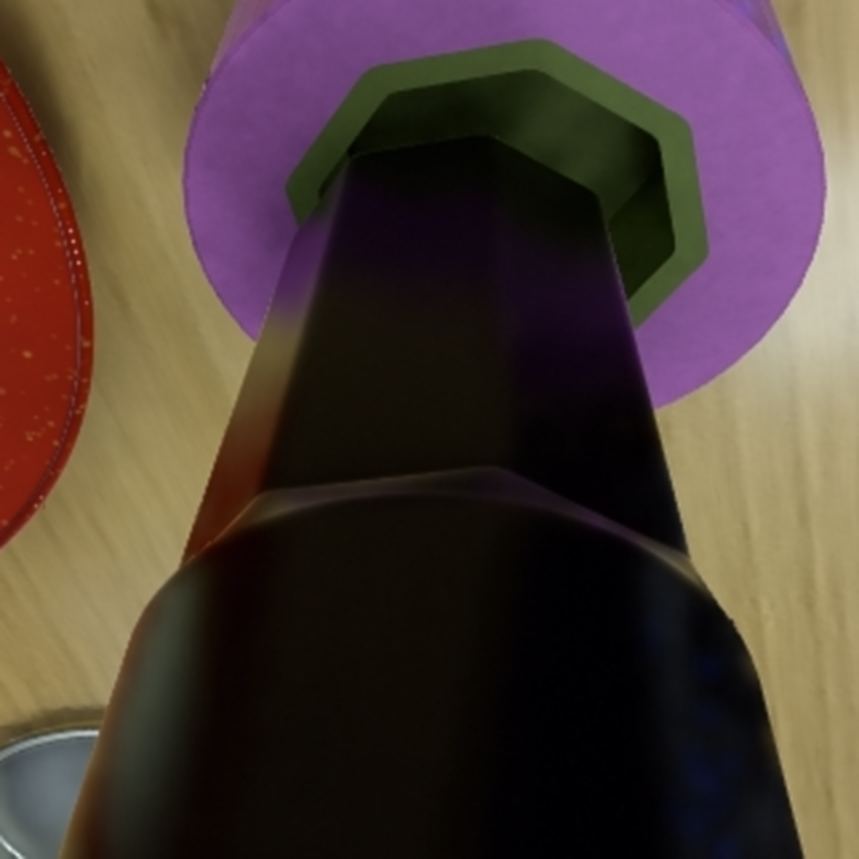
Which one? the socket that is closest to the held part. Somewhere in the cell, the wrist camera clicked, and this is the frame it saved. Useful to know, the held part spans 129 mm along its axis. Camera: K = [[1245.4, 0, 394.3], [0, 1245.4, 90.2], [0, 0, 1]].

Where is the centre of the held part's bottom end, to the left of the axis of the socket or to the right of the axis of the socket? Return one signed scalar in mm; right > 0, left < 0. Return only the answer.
-7
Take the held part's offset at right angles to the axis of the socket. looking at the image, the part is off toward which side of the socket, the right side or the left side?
the left side
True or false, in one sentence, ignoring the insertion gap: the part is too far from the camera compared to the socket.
True, it is too far from the camera.
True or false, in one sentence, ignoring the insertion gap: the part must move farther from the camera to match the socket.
False, it must not move farther from the camera.
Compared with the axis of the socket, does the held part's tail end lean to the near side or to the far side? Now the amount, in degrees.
0.2° to the near side
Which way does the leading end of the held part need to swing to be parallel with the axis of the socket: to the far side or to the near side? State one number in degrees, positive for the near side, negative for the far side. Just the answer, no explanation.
0.2
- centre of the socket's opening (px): (497, 220)
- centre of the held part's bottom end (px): (455, 263)
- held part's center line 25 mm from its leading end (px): (450, 375)
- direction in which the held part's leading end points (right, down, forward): [0.07, -0.54, 0.84]
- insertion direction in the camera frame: [0.07, -0.54, 0.84]
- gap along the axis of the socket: 3 mm
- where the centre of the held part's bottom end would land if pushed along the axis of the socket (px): (455, 252)
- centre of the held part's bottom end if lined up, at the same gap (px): (497, 232)
